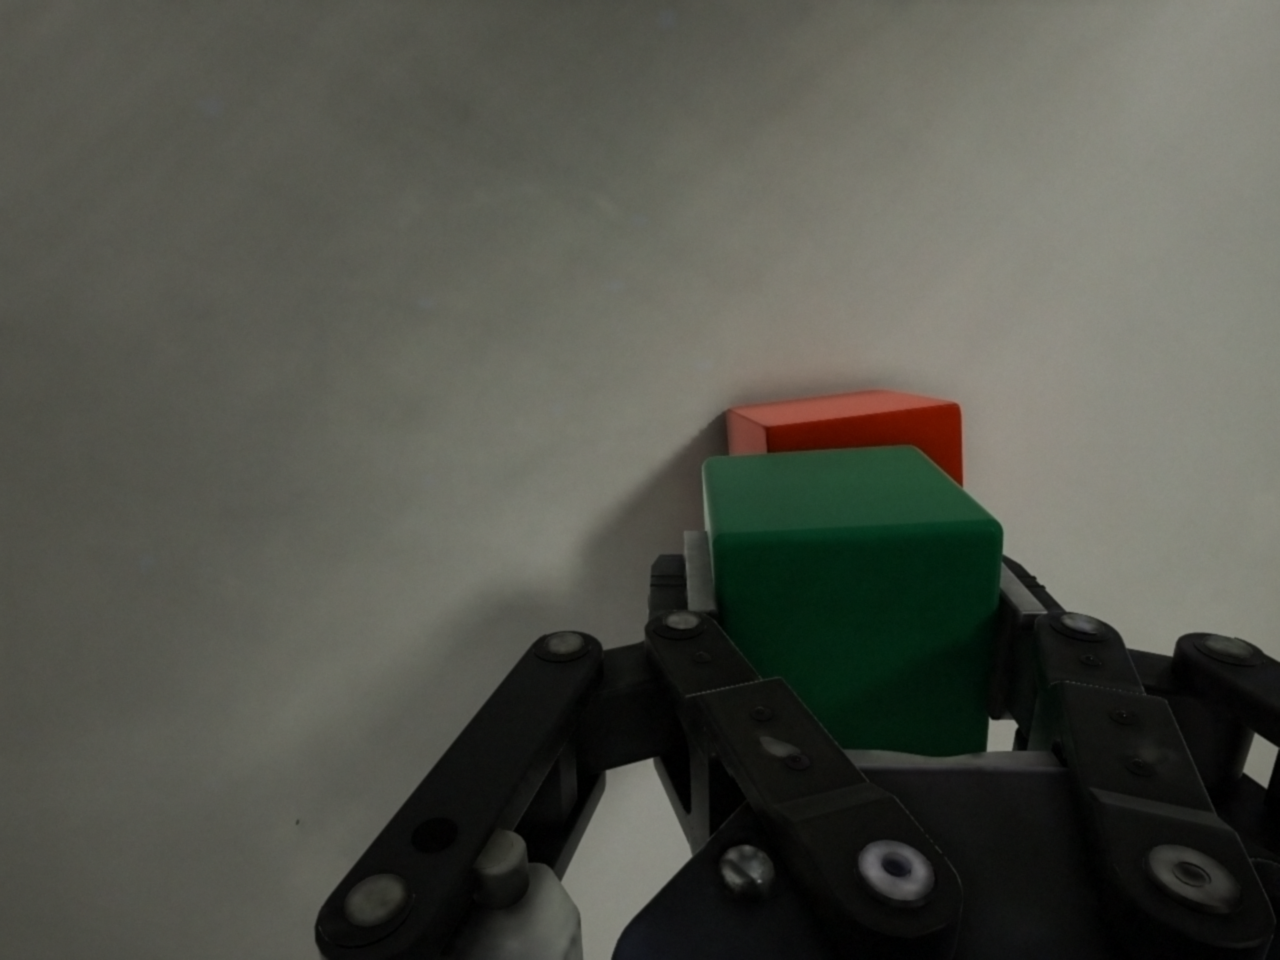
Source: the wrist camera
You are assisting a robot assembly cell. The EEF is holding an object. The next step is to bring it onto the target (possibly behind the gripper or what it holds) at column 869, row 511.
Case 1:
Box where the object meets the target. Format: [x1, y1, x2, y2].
[540, 260, 1140, 860]
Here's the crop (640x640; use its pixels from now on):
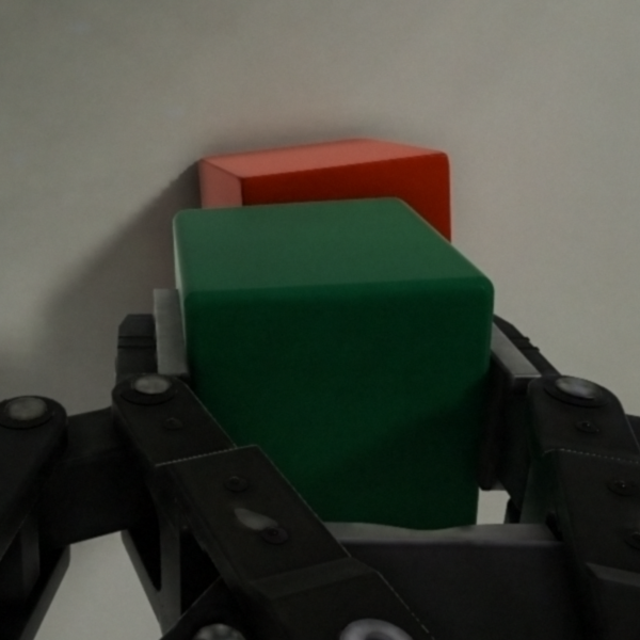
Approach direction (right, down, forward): [-0.08, -0.19, 0.98]
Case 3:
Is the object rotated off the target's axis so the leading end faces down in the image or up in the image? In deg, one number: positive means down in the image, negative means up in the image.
-7
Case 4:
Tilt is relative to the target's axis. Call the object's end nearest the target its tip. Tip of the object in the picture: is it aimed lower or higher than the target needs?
higher
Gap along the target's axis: 6 mm
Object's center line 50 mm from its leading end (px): (335, 428)
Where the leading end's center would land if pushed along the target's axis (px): (278, 301)
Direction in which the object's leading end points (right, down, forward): [0.05, -0.31, 0.95]
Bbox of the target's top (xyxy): [240, 151, 456, 381]
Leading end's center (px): (286, 309)
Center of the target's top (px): (351, 268)
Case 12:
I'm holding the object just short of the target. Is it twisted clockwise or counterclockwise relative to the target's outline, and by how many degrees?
Clockwise, 2 degrees.
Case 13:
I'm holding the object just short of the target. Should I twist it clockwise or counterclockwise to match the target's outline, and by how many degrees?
Counterclockwise, 2 degrees.
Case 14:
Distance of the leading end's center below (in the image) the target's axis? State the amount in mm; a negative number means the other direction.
8
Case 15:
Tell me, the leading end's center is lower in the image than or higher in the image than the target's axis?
Lower
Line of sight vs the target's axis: 25 degrees
